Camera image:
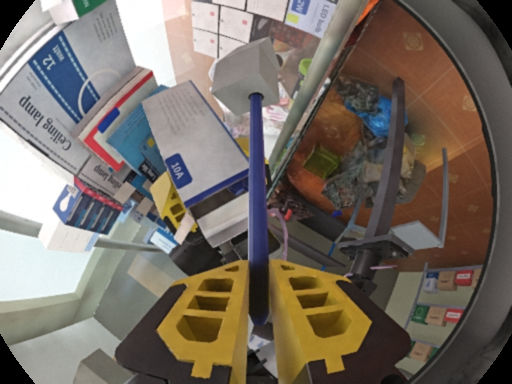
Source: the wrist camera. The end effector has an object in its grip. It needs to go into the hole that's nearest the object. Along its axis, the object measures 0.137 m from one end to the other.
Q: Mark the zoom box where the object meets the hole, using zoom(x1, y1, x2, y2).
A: zoom(220, 50, 320, 150)
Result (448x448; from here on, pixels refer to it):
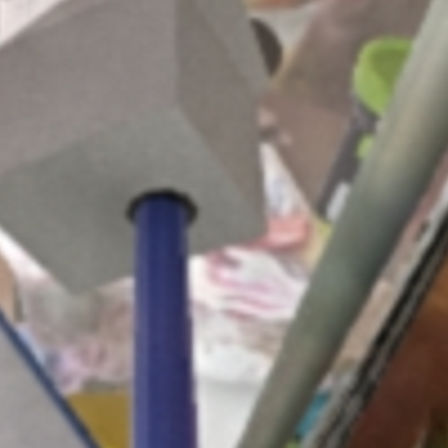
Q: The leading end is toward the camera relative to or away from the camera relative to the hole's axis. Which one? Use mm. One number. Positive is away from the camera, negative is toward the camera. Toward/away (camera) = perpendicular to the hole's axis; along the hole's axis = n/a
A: 0
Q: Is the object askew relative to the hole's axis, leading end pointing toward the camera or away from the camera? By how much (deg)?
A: 6 degrees away
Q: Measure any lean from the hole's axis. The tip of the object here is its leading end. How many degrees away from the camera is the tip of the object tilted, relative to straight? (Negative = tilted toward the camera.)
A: 6°
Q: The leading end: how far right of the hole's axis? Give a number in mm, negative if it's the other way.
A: 0
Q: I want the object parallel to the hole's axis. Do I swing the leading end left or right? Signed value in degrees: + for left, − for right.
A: -1
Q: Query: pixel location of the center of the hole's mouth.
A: (162, 212)
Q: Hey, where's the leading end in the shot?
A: (160, 215)
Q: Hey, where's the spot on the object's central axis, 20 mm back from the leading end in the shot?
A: (162, 308)
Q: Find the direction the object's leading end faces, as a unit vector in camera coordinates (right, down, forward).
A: [-0.01, -0.94, 0.35]
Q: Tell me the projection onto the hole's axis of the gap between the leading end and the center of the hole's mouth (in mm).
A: 1
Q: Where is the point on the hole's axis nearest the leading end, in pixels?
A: (162, 216)
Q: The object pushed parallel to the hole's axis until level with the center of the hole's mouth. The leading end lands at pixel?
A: (160, 211)
